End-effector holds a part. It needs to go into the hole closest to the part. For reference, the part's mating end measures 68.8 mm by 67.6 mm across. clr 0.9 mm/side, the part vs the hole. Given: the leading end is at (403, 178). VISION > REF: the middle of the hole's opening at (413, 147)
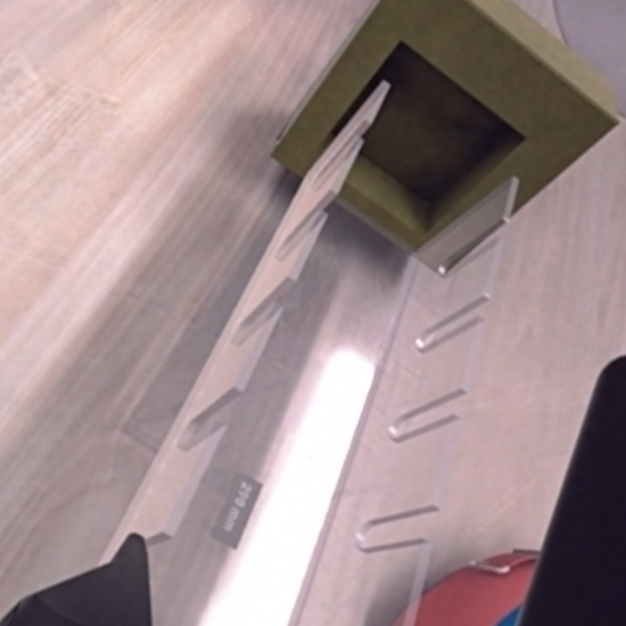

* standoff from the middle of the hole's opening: 2.33 cm
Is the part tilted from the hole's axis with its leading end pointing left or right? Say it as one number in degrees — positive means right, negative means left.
+5.1
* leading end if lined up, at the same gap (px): (406, 173)
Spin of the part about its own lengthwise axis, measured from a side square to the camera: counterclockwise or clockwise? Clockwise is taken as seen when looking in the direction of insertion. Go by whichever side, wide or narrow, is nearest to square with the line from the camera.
clockwise
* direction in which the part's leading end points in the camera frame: [0.34, -0.74, 0.58]
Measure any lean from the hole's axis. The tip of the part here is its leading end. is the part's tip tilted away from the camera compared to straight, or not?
no
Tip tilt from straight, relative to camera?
11.7° toward the camera.
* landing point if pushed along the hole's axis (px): (410, 152)
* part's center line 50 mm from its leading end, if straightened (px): (386, 244)
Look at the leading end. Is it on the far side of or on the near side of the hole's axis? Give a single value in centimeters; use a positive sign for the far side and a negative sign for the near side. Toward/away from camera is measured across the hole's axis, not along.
+0.27
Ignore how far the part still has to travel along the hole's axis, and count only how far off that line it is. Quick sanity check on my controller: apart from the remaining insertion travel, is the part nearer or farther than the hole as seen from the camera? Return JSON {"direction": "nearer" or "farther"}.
{"direction": "farther"}
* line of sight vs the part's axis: 42.7°
